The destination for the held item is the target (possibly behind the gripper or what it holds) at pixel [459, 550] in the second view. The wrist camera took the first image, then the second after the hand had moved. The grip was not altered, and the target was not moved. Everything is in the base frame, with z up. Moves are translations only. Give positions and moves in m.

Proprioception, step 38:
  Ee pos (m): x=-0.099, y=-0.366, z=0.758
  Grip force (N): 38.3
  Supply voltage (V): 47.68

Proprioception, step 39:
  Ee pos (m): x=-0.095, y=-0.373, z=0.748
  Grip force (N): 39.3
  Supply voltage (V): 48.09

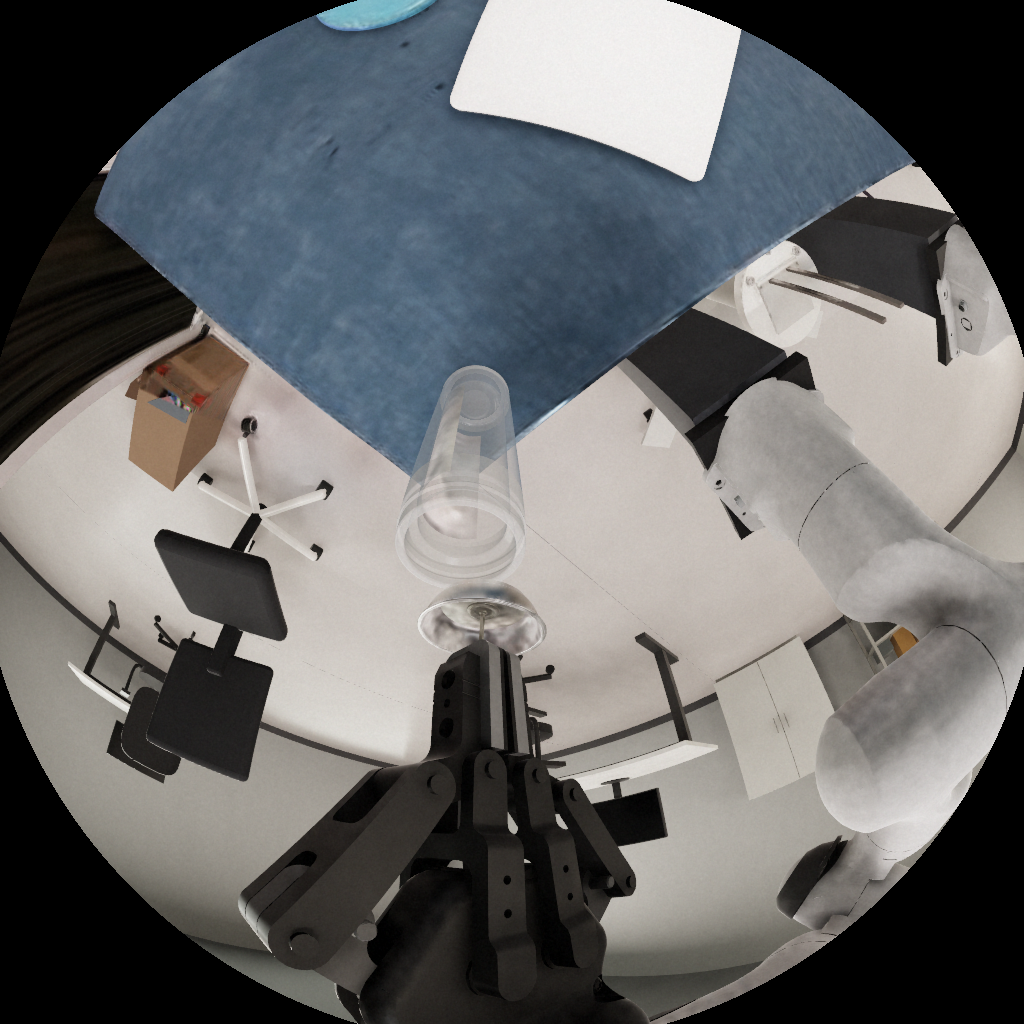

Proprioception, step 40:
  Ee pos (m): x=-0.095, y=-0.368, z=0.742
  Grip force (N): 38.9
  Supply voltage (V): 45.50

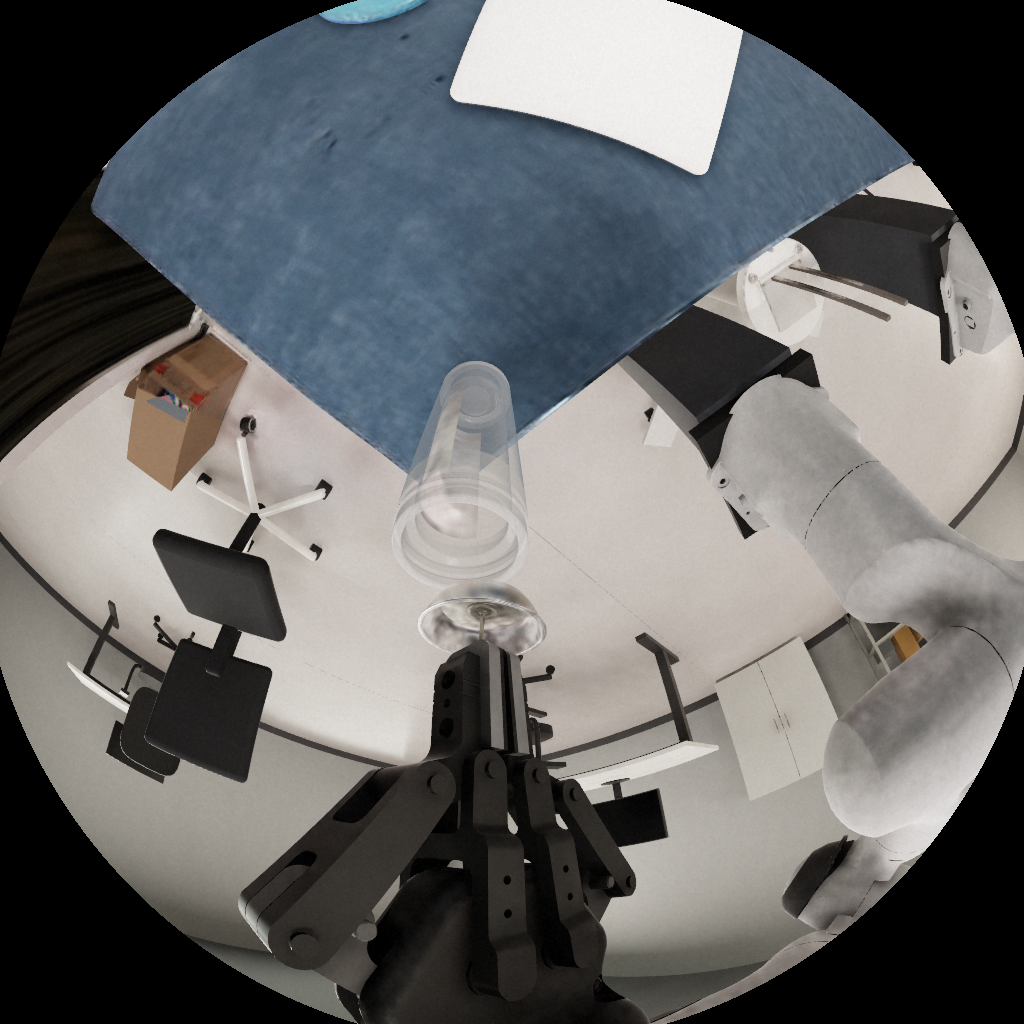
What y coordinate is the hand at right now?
-0.368
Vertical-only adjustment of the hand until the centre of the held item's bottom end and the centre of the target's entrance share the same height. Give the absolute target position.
x=-0.095, y=-0.368, z=0.713
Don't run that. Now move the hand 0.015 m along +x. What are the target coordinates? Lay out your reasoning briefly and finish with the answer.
Now at x=-0.095, y=-0.368, z=0.742
Move by x=0.015, y=0.000, z=0.000
x: -0.095 + 0.015 = -0.080
y: -0.368 + 0.000 = -0.368
z: 0.742 + 0.000 = 0.742
Answer: x=-0.080, y=-0.368, z=0.742
